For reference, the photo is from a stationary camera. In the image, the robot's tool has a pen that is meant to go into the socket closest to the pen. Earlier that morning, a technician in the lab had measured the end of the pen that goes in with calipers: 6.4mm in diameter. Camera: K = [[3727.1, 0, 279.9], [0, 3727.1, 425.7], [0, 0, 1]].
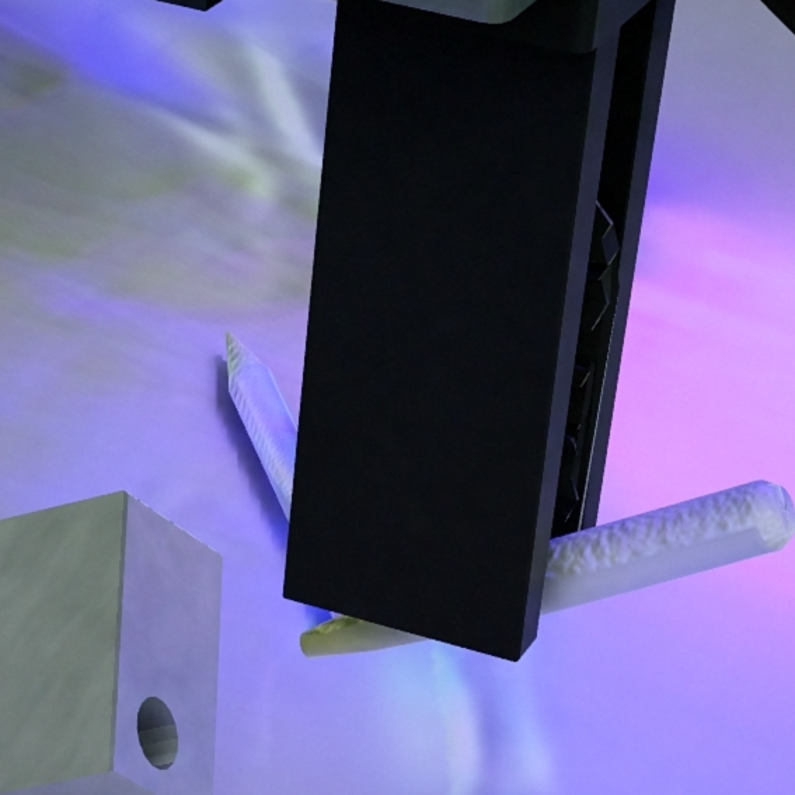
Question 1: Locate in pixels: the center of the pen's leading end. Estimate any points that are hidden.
(303,646)
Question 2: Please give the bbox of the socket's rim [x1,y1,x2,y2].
[136, 696, 178, 770]
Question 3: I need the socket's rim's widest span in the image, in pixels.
74 px
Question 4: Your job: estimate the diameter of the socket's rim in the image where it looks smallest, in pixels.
39 px
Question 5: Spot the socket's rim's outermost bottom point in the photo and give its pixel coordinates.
(165,770)
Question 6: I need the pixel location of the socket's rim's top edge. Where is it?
(150,696)
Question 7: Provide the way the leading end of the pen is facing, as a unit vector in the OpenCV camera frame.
[-0.83, 0.26, 0.49]
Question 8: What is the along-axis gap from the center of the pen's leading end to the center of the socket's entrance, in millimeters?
24.0 mm
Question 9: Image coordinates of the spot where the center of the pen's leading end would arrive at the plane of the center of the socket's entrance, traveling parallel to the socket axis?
(135,681)
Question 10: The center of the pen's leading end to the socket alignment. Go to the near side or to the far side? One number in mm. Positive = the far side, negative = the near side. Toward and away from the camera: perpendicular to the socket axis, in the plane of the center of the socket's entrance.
+2.7
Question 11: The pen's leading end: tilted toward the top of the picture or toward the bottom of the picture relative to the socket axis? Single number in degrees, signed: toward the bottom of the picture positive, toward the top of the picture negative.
+3
